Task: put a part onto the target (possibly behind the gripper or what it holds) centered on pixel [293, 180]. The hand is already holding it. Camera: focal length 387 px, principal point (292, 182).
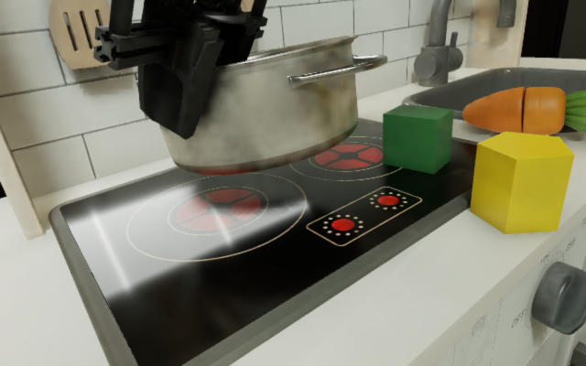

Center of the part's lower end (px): (267, 146)
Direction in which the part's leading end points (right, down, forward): [0.19, 0.92, 0.35]
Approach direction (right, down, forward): [0.09, 0.90, 0.42]
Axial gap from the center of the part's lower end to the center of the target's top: 32.5 mm
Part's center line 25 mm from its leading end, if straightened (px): (262, 105)
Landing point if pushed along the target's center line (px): (274, 194)
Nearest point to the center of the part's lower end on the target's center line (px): (289, 135)

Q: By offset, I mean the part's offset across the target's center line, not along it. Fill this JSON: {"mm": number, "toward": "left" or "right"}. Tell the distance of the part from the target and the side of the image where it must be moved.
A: {"mm": 13.9, "toward": "right"}

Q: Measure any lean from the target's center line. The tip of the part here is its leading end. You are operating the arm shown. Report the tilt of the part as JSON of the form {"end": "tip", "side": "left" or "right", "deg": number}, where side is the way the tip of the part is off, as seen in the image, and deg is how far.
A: {"end": "tip", "side": "right", "deg": 5}

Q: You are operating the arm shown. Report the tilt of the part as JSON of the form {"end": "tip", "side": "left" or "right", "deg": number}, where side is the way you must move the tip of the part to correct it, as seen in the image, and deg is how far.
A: {"end": "tip", "side": "left", "deg": 5}

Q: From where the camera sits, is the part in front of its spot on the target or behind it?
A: in front

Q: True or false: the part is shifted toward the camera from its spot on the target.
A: True

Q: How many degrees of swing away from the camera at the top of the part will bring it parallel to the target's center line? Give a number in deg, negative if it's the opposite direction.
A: -4

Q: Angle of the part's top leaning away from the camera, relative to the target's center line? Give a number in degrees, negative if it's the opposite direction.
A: +4
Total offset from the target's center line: 22.0 mm
